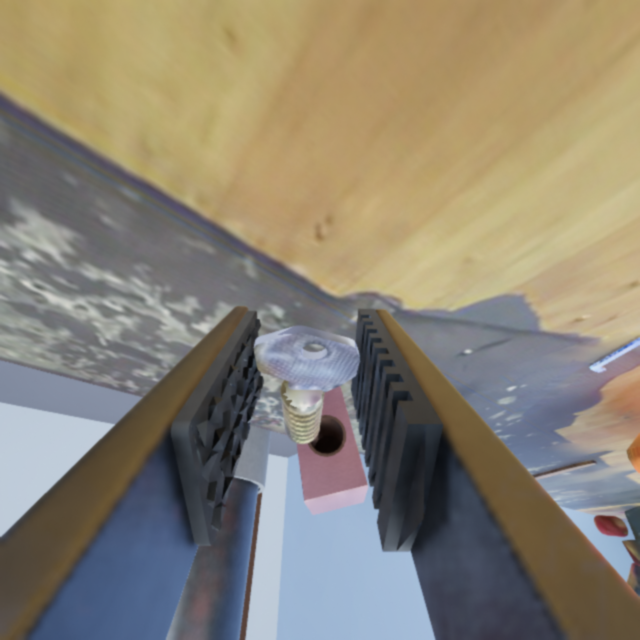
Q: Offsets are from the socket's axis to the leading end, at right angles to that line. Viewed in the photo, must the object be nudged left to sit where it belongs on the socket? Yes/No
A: No
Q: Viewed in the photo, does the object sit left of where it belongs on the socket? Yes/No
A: Yes
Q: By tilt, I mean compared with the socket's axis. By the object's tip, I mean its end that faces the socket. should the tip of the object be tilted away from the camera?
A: no
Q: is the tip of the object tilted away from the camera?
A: yes
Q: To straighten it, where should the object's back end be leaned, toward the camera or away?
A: It should be leaned away from the camera.
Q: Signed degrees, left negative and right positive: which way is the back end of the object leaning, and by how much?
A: +7°
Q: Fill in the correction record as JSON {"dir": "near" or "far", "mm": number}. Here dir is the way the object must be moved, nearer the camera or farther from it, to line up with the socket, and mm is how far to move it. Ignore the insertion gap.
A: {"dir": "far", "mm": 7.0}
